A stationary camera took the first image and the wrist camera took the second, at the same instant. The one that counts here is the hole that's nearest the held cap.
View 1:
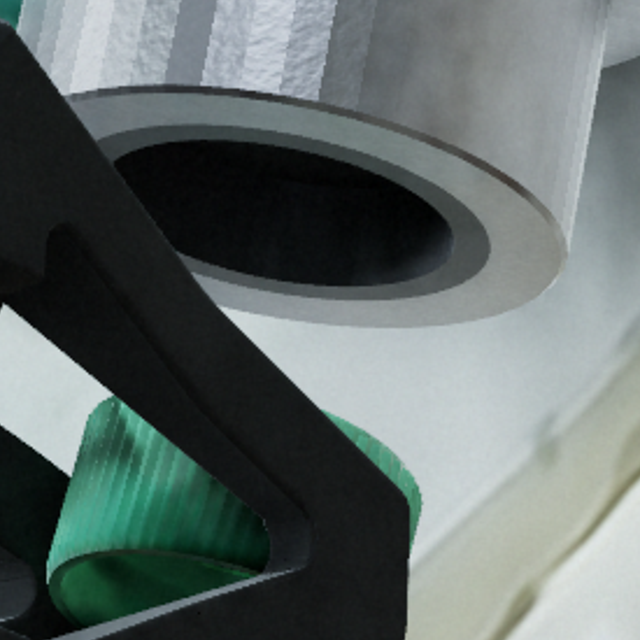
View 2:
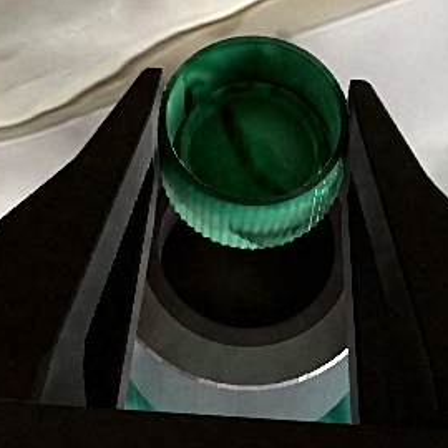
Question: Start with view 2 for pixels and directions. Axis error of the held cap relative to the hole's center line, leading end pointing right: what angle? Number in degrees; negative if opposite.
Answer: 0
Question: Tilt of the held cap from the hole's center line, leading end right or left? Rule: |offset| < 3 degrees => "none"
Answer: none
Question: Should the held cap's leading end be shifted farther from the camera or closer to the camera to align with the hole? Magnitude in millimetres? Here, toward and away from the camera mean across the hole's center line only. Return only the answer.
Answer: 2.9 mm closer
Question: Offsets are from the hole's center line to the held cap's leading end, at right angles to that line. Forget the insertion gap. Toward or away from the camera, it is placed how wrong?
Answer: Too far away from the camera
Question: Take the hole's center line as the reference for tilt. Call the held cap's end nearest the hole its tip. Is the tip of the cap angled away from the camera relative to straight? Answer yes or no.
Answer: yes
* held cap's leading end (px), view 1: [256, 455]
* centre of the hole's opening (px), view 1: [277, 215]
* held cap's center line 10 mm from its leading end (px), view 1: [230, 554]
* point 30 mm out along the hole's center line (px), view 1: [219, 517]
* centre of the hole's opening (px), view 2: [247, 240]
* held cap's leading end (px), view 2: [251, 162]
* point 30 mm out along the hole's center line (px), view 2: [252, 155]
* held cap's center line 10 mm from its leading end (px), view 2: [252, 136]
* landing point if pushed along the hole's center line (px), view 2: [247, 226]
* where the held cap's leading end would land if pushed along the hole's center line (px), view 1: [300, 226]
